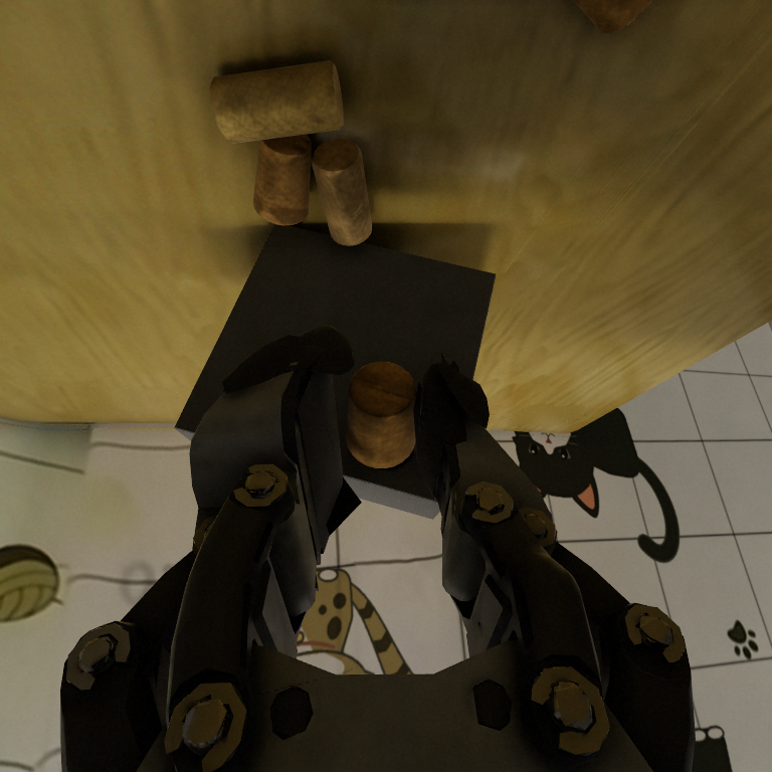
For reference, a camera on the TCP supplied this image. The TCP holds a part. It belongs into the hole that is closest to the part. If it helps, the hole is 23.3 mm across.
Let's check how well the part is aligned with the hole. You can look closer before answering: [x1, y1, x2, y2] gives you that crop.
[250, 350, 460, 560]
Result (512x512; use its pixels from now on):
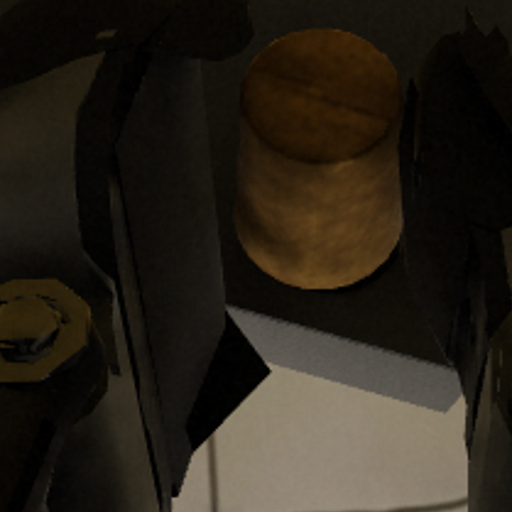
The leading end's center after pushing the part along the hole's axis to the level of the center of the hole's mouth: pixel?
(317, 254)
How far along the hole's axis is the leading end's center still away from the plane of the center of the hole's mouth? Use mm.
22.0 mm
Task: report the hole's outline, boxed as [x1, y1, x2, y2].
[255, 146, 407, 293]
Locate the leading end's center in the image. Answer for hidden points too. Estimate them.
(318, 210)
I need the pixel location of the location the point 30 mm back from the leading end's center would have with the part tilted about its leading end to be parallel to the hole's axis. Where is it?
(321, 127)
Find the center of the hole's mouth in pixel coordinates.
(331, 217)
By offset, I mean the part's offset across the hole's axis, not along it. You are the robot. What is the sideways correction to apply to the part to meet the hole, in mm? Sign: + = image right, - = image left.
+1.9 mm
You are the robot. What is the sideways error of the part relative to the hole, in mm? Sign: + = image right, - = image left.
-1.9 mm
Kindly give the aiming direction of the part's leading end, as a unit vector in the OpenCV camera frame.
[-0.02, 0.52, 0.85]
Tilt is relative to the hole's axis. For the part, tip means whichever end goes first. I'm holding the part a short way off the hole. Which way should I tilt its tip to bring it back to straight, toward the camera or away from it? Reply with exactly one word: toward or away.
away
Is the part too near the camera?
Yes
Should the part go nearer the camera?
No
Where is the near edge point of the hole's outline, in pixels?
(328, 293)
